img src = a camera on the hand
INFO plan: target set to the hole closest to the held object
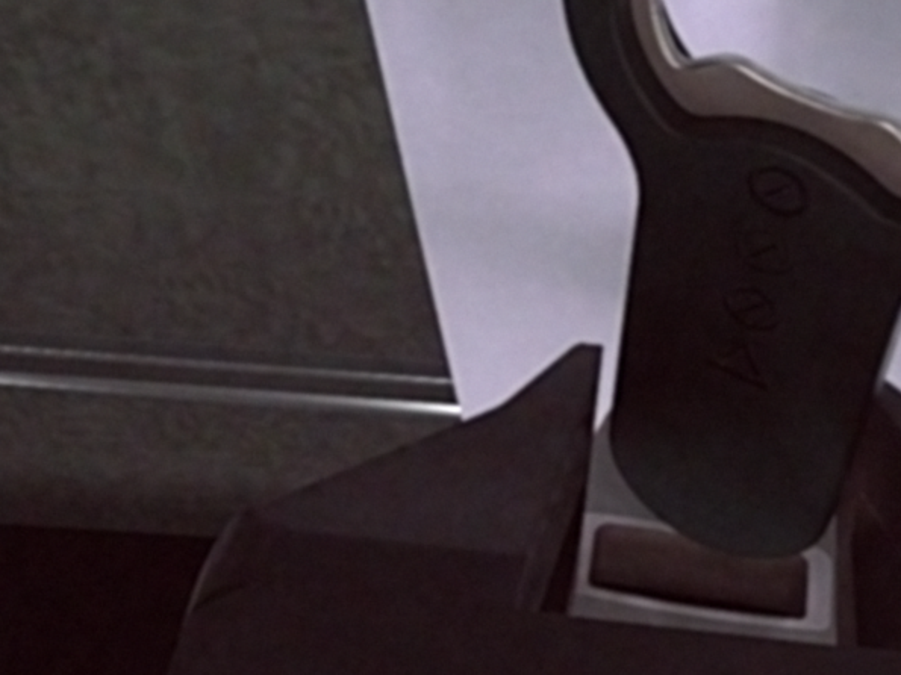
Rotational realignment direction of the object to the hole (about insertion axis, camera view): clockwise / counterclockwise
counterclockwise

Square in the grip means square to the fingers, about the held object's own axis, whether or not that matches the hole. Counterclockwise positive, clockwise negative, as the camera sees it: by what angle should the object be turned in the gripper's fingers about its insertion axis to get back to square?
21°

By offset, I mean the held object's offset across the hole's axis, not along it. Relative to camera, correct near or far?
Far
